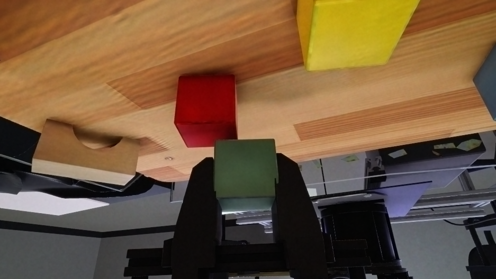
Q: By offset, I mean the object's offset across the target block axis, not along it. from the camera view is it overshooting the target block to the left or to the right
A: to the right
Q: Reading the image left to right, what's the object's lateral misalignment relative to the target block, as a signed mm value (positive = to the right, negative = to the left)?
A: +19 mm
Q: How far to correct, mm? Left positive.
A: 19 mm
